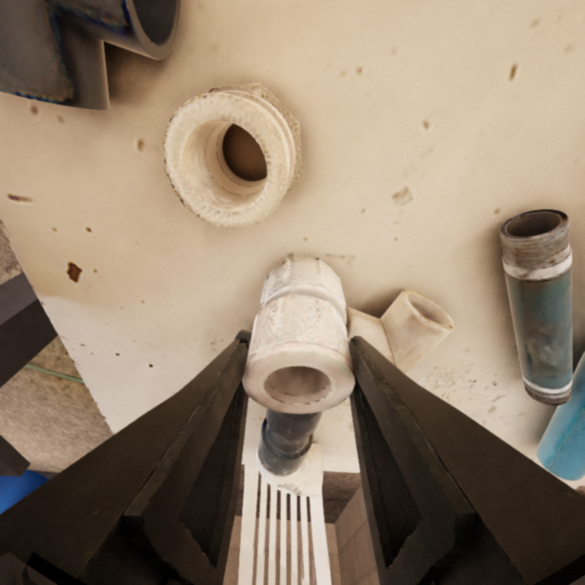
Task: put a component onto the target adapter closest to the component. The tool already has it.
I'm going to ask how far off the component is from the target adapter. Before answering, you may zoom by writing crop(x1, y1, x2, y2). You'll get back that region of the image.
crop(220, 240, 390, 410)
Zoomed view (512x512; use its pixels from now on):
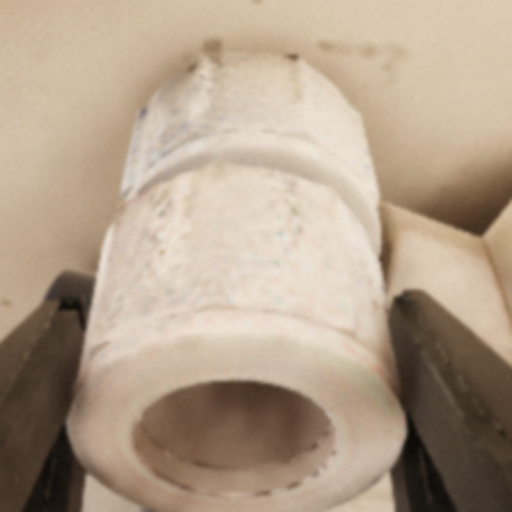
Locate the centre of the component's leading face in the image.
[236, 270]
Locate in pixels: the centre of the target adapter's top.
[248, 253]
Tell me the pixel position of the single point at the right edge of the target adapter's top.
[382, 253]
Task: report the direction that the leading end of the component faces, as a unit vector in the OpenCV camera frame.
[0.02, -0.61, 0.79]
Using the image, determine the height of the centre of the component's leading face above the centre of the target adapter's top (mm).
3.0 mm
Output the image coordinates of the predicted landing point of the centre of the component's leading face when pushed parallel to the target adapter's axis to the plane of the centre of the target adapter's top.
[236, 255]
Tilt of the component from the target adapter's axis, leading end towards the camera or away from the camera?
towards
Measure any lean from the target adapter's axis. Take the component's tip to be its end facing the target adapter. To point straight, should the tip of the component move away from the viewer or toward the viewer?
away
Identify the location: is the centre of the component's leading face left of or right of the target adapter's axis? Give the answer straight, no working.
left
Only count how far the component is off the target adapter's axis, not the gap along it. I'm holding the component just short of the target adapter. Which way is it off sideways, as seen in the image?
Left.
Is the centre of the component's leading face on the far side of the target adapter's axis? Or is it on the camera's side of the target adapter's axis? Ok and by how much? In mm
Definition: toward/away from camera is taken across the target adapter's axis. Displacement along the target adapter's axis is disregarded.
far side, 0.4 mm
